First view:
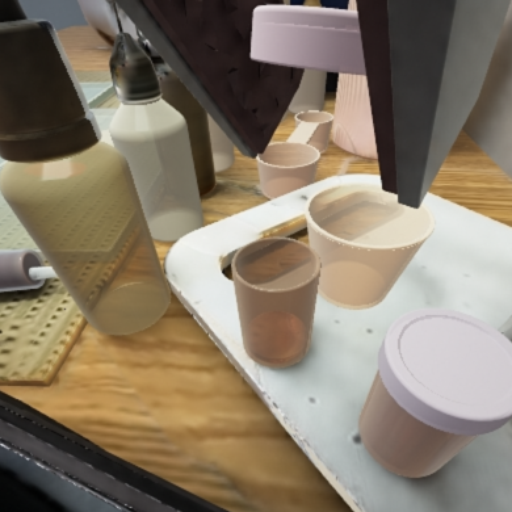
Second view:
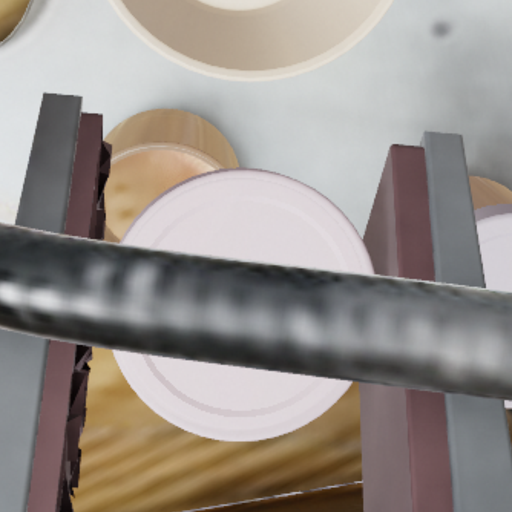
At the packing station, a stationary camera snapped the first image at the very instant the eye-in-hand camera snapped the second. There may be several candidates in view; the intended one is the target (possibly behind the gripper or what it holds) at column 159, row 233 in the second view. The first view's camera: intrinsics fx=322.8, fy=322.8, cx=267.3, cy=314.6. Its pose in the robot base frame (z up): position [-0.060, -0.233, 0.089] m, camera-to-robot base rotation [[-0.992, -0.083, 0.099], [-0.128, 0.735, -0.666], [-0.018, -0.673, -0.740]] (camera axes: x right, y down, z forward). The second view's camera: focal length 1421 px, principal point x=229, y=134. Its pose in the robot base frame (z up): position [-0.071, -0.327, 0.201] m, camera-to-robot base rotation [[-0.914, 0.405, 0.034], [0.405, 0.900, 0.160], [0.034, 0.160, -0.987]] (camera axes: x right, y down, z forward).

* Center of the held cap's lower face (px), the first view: x=329, y=67
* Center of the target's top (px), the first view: x=276, y=261
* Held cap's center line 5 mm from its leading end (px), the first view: x=336, y=23
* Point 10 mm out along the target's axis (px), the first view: x=276, y=224
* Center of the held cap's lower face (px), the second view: x=238, y=299
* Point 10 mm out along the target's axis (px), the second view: x=158, y=254
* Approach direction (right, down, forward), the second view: [-0.03, -0.16, 0.99]
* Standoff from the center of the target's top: 3.7 cm
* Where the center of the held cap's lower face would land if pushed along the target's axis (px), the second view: x=225, y=209
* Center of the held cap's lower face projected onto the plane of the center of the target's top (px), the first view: x=309, y=265

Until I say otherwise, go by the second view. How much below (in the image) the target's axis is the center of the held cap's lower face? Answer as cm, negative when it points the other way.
-0.3

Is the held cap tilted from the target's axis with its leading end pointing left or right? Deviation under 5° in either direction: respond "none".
none

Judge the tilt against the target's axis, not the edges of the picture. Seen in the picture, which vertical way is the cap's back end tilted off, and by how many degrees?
Up, 9°

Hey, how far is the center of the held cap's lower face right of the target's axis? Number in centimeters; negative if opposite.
0.8

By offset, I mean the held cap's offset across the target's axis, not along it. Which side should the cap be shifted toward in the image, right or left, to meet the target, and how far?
Left, 8 mm
